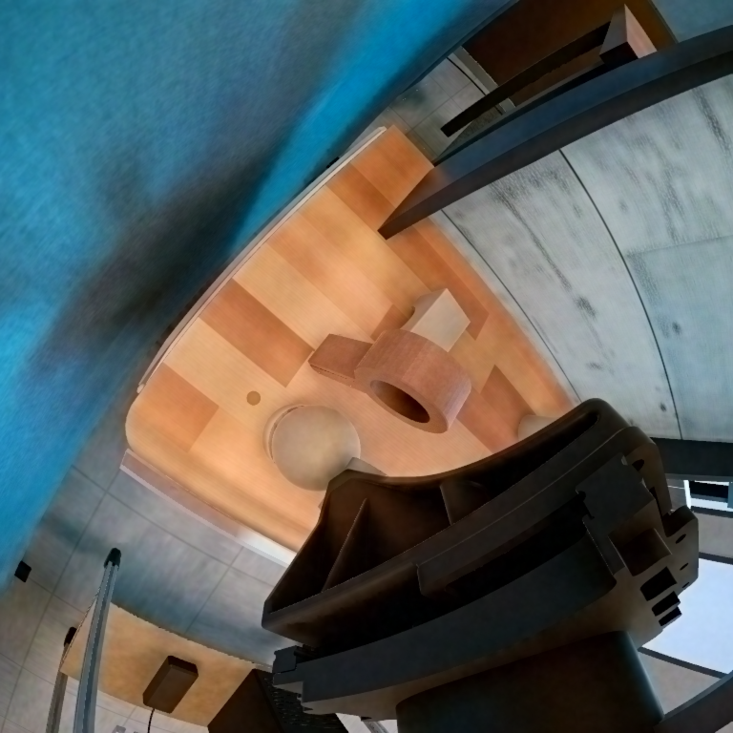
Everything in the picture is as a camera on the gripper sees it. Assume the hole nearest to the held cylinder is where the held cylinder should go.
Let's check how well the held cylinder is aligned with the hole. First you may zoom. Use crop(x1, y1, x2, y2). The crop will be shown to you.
crop(320, 360, 520, 560)
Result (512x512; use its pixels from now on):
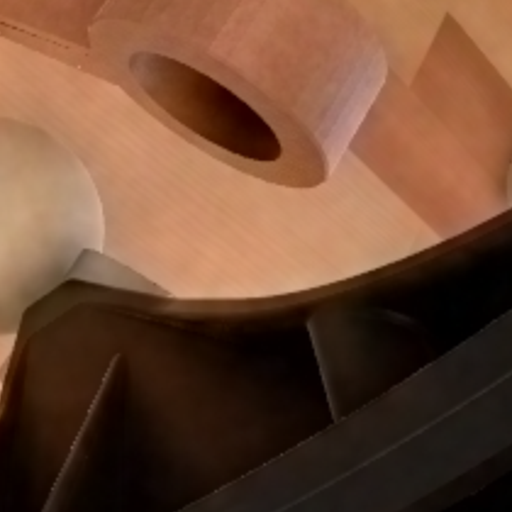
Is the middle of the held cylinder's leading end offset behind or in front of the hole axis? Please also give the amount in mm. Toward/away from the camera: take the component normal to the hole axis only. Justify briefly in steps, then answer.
Leading end at [150, 292], hole at [203, 108]
Gap along the axis ≈ 32.2 mm
Pushed straight in, it lands at [244, 149]
Its miss has a component of 11.5 px away from the viewer
Scale that way ≈ 1.6 px/mm
Offset = 11.5 / 1.6 = 7.2 mm
=> 7.2 mm behind
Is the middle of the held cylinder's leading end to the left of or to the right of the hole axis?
Right
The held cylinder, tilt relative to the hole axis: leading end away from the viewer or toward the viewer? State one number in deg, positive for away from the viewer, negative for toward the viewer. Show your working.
If it were straight, the held cylinder would be seen about 84° from end-on
It's seen about 83° from end-on
Its rear end leans 84 - 83 = 1° toward the viewer, so its leading end points away from the viewer
=> 1
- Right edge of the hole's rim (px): [279, 157]
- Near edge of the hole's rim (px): [217, 82]
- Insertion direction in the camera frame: [0.56, -0.76, 0.33]
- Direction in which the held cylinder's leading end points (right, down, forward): [0.55, -0.76, 0.35]
